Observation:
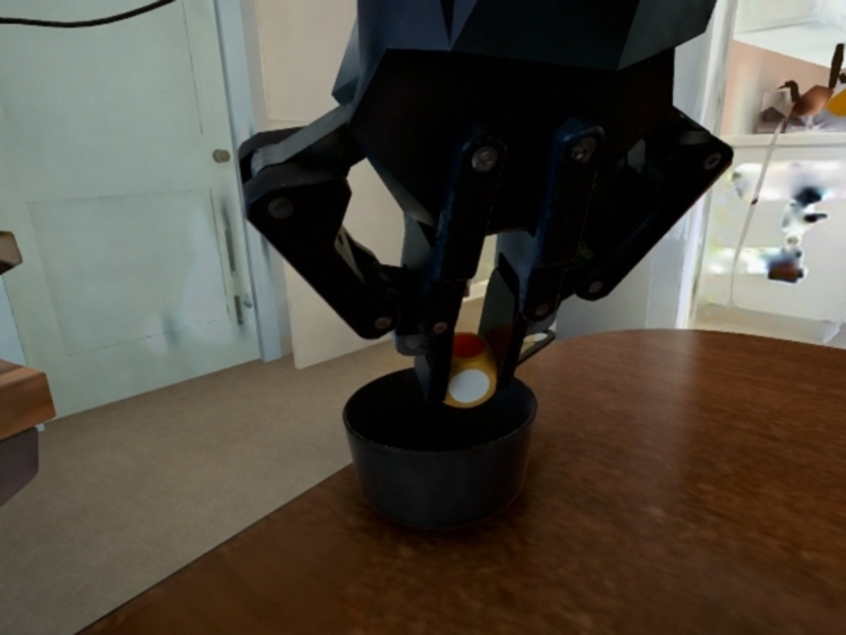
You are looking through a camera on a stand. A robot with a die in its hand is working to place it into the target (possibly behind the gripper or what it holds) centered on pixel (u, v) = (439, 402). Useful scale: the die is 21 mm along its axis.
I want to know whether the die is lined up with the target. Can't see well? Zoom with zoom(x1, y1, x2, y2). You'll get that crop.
zoom(290, 145, 780, 635)
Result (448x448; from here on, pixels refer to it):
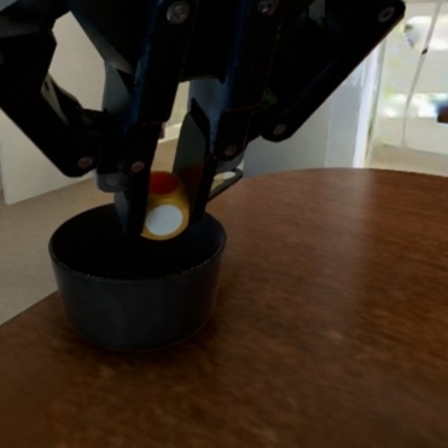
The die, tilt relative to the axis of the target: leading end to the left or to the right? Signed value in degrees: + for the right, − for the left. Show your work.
Leading end at [157, 225]
20 mm back along its center line: [159, 186]
If it were straight, that would be at [157, 180]
The difference has a component of 1.7 px to the right
At about 2.45 px/mm, that's 1.7 / 2.45 = 0.7 mm
Its top leans asin(0.7 / 20) = 2° that way, so its leading end points to the left
Answer: -2
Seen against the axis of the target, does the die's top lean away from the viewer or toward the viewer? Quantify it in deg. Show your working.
If it were straight, the die would be seen about 64° from end-on
It's seen about 51° from end-on
Its top leans 64 - 51 = 13° toward the viewer, so its leading end points away from the viewer
Answer: toward, 13°
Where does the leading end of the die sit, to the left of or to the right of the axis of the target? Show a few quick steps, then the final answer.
Leading end at [157, 225], target at [136, 235]
Gap along the axis ≈ 14.2 mm
Pushed straight in, it lands at [158, 254]
Its miss has a component of 21.1 px to the right
Scale that way ≈ 2.2 px/mm
Offset = 21.1 / 2.2 = 9.6 mm
Answer: right
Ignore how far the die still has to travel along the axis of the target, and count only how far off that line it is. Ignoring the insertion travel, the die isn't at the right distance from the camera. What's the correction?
Move it farther from the camera.
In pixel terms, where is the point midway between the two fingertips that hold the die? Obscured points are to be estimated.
[157, 212]
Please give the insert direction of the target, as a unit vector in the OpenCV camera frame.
[0.03, 0.95, 0.30]
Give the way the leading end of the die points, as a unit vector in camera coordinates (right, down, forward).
[0.01, 0.85, 0.52]
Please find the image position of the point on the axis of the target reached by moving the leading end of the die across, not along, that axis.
[136, 207]
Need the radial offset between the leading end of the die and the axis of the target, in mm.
20.9 mm
